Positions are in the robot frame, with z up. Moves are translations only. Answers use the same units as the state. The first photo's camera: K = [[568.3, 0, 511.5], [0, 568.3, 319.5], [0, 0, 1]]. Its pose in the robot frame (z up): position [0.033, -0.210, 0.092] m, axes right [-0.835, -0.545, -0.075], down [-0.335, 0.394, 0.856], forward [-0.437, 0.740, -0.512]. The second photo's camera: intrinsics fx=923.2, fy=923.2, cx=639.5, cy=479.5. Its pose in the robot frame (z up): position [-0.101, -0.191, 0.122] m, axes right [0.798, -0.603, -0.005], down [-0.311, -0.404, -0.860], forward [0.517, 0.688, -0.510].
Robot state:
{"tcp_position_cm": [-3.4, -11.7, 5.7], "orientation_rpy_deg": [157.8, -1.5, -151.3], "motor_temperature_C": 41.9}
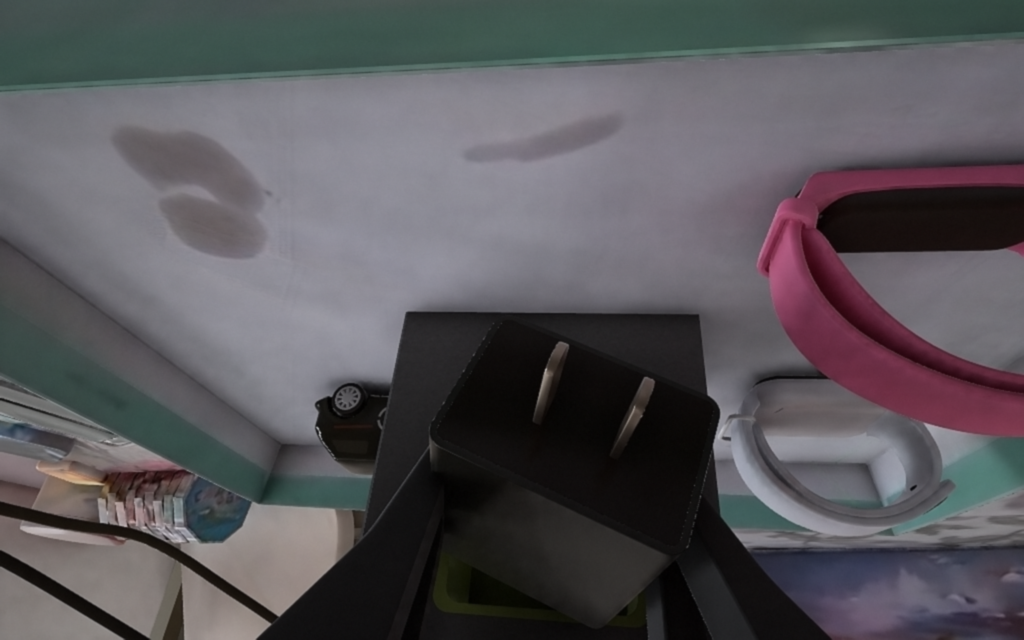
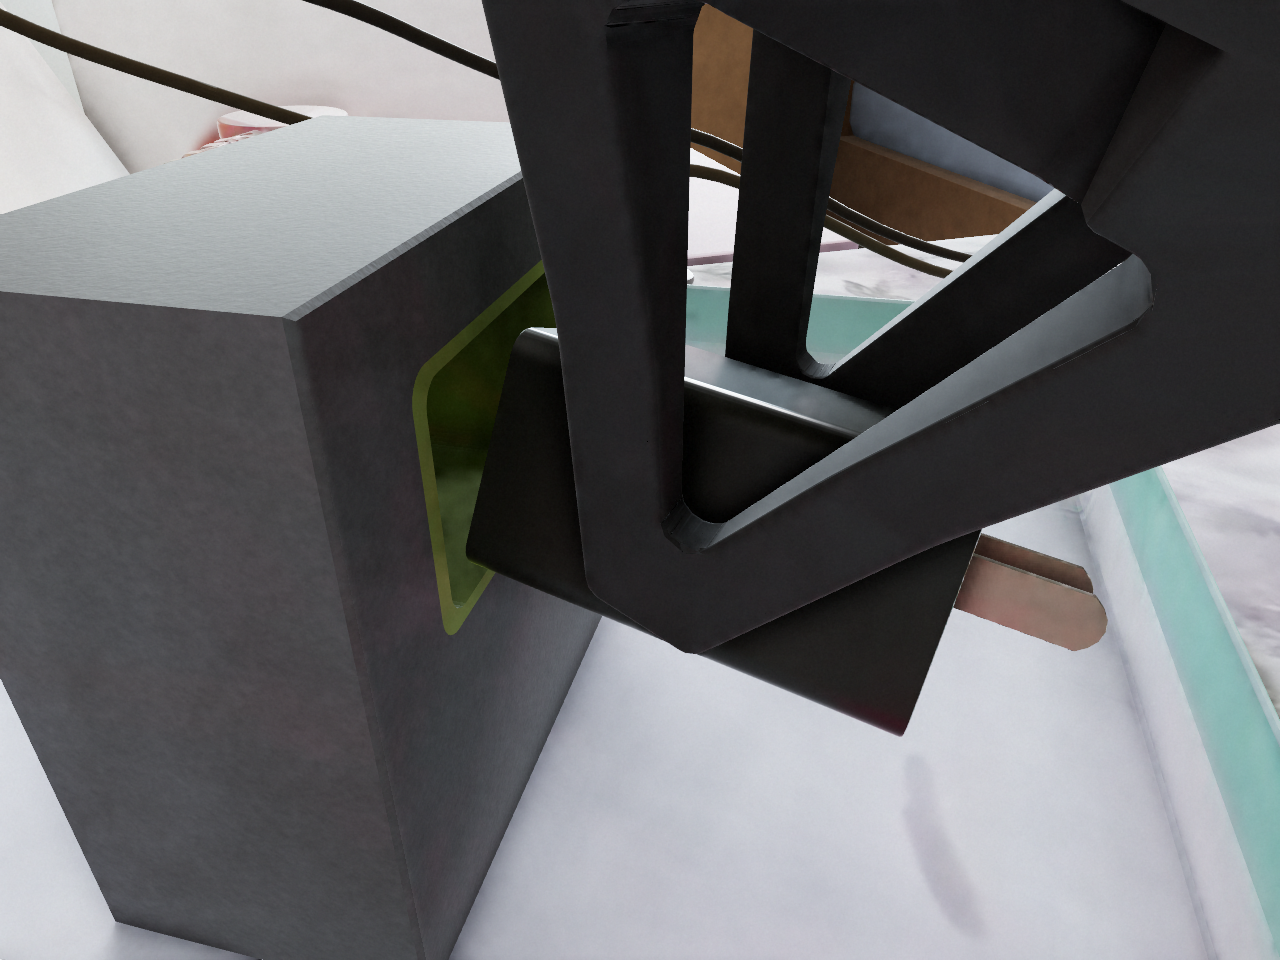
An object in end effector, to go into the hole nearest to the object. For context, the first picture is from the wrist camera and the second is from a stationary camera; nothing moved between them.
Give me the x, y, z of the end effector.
[-3.4, -11.7, 5.7]
